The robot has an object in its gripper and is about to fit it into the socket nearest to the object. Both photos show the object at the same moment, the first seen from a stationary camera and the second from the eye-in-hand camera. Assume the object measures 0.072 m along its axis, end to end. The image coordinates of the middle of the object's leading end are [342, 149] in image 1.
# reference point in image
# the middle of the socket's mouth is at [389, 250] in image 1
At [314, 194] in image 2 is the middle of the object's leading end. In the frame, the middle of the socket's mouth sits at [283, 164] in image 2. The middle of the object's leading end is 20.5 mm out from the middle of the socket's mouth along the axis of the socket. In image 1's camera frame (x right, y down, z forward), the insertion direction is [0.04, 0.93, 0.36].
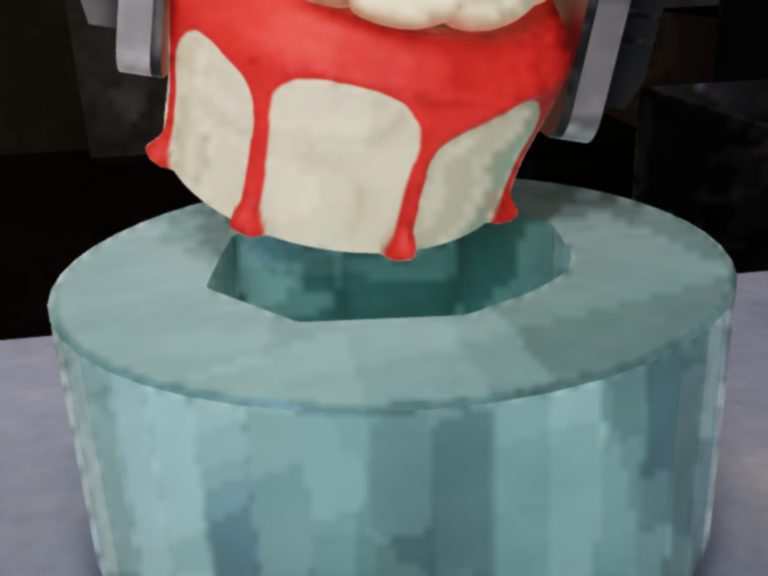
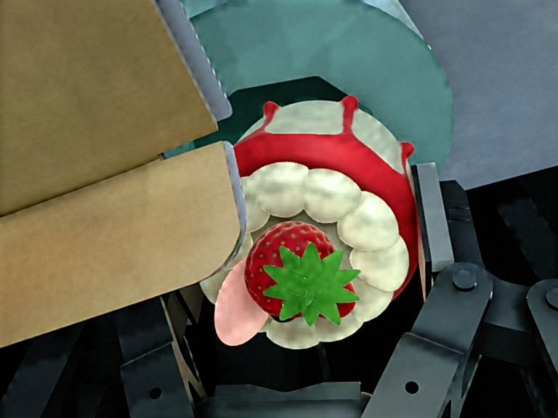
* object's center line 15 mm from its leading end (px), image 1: [356, 73]
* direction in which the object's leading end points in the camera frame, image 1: [-0.20, 0.77, 0.60]
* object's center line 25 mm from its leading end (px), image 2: [307, 233]
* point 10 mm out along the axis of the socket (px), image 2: [287, 182]
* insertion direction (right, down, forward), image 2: [-0.13, -0.69, 0.71]
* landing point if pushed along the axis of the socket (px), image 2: [304, 156]
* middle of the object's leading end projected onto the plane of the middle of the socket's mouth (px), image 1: [348, 254]
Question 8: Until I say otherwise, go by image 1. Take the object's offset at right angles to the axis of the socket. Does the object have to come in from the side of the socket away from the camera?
No
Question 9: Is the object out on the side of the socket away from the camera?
No
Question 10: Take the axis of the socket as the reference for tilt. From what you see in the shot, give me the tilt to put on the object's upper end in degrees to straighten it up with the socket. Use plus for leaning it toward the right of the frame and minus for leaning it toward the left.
-13°
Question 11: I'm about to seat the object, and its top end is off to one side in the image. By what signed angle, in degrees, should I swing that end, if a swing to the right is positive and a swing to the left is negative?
-13°
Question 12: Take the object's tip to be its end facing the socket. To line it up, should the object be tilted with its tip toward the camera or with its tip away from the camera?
Tilt it 18° with its tip toward the camera.
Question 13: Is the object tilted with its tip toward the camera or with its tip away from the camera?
It's tilted 18° with its tip away from the camera.
